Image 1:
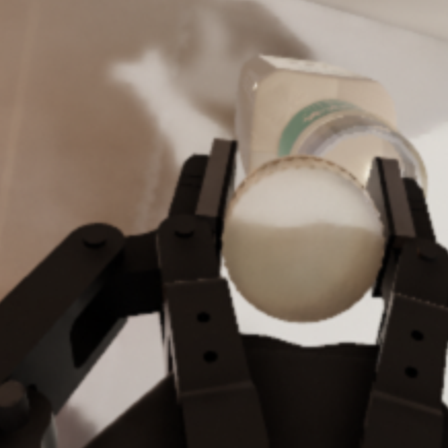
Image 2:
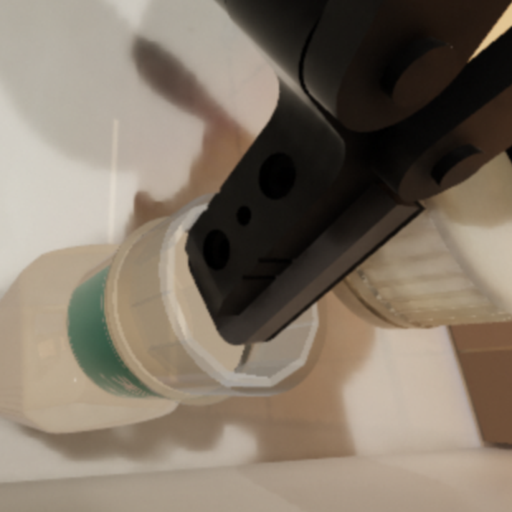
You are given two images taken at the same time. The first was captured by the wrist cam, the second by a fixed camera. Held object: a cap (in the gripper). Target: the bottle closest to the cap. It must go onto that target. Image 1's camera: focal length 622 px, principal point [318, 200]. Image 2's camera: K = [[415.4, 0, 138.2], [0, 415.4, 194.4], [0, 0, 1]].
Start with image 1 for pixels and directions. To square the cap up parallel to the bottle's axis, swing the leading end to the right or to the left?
Left

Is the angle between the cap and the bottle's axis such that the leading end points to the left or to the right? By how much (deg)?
5 deg right

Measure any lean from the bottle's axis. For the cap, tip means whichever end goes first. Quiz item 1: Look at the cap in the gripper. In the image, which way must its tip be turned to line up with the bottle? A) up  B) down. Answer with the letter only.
A

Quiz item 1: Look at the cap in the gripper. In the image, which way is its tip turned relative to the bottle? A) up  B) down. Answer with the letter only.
B

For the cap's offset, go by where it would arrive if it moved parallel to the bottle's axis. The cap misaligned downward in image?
Yes

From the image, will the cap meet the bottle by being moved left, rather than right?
No

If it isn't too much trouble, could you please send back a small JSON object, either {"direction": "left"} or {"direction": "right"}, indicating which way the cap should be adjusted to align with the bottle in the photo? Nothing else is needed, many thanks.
{"direction": "right"}

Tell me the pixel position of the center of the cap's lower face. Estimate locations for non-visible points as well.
[300, 229]

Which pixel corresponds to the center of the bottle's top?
[365, 190]

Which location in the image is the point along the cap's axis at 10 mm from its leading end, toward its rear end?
[302, 238]

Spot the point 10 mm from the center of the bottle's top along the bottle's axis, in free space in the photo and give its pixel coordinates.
[373, 198]

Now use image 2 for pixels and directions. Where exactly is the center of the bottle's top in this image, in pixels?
[247, 284]

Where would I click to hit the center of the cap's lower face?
[364, 218]

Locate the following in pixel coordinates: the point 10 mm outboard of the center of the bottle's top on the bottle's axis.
[284, 272]

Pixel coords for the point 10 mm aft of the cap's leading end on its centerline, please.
[419, 203]

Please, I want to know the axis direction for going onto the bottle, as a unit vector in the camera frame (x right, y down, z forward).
[-0.42, 0.39, 0.82]

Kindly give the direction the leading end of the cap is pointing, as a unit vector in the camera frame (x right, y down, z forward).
[-0.52, 0.31, 0.80]

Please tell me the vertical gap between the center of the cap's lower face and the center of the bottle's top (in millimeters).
13.6

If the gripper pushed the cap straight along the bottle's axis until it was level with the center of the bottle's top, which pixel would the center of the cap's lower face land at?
[311, 239]

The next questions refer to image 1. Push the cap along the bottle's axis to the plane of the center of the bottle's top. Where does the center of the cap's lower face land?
[294, 215]

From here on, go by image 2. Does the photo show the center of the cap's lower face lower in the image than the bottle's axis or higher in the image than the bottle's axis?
Higher

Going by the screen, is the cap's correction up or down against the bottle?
The correction is down on the screen.
